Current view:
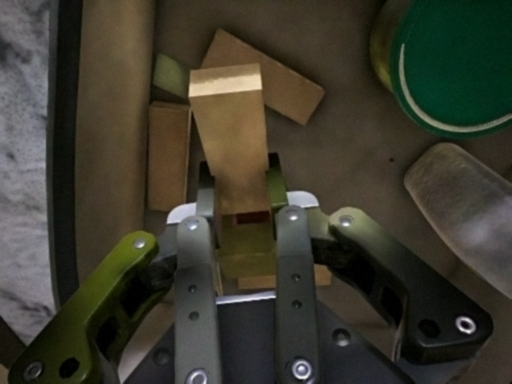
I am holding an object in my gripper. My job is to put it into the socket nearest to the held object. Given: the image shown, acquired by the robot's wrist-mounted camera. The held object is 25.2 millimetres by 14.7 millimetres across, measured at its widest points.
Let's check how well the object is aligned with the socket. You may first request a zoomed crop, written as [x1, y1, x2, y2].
[110, 20, 380, 290]
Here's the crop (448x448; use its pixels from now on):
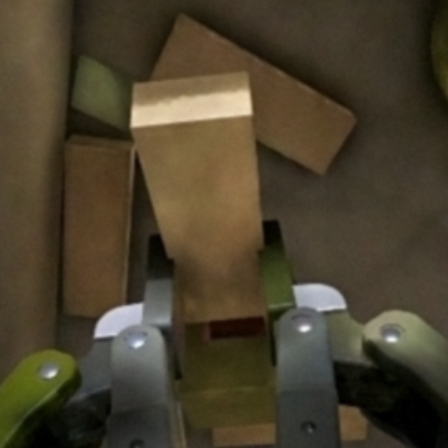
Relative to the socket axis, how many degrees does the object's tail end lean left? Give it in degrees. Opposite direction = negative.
+1.7
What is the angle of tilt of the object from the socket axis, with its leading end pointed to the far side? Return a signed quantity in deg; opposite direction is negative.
-7.0
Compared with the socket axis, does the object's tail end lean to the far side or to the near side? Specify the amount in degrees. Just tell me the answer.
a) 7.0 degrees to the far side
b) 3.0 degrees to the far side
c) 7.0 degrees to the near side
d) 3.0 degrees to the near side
a
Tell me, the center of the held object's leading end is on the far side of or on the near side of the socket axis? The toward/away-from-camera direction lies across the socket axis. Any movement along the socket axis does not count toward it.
near side
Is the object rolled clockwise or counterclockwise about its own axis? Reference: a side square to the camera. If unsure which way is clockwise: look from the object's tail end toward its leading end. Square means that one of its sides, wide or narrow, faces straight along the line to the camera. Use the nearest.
clockwise
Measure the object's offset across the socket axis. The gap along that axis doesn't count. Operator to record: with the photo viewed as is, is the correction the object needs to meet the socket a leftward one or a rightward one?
Rightward
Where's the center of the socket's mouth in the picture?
[241, 316]
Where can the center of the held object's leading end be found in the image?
[227, 300]
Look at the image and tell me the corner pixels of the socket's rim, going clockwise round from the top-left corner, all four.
[203, 300], [276, 294], [281, 333], [205, 339]
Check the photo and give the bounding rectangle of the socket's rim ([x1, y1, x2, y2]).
[203, 294, 281, 339]
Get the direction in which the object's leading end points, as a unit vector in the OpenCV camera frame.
[0.08, 0.58, 0.81]
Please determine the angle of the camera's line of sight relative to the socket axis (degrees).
26.2
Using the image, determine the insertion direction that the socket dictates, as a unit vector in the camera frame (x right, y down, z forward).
[0.04, 0.48, 0.87]
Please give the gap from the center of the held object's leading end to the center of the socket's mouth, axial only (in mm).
24
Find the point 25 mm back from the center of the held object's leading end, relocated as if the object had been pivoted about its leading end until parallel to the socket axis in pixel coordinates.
[221, 257]
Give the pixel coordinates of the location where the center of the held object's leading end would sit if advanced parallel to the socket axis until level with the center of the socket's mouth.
[231, 333]
